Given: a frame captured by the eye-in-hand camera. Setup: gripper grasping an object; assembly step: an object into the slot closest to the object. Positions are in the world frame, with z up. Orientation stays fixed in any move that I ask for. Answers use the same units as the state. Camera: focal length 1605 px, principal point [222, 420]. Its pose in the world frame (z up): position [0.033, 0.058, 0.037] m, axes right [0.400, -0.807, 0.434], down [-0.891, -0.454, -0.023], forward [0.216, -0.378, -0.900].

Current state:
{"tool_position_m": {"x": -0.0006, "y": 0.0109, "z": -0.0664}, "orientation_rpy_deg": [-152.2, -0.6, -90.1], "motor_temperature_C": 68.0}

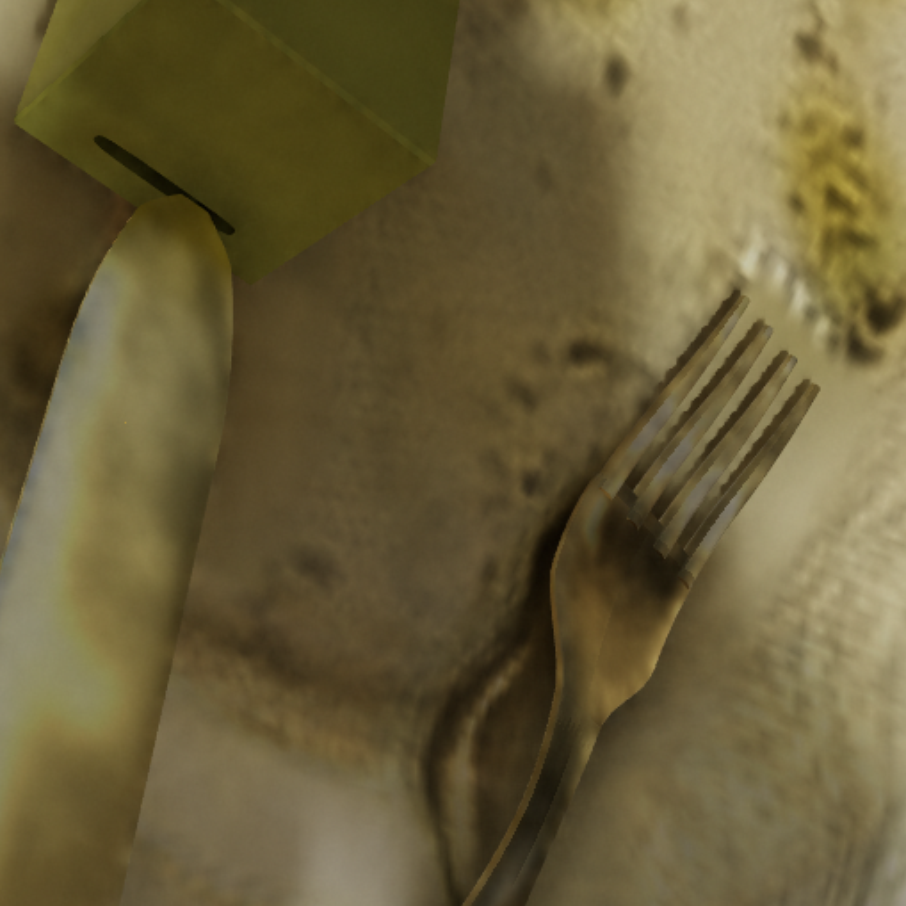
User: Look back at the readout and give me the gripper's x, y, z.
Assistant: {"x": -0.0006, "y": 0.0109, "z": -0.0664}
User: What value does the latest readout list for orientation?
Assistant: [-152.2, -0.6, -90.1]
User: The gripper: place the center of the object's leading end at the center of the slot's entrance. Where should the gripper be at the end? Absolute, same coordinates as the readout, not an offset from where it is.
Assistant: {"x": 0.0028, "y": 0.0116, "z": -0.0757}
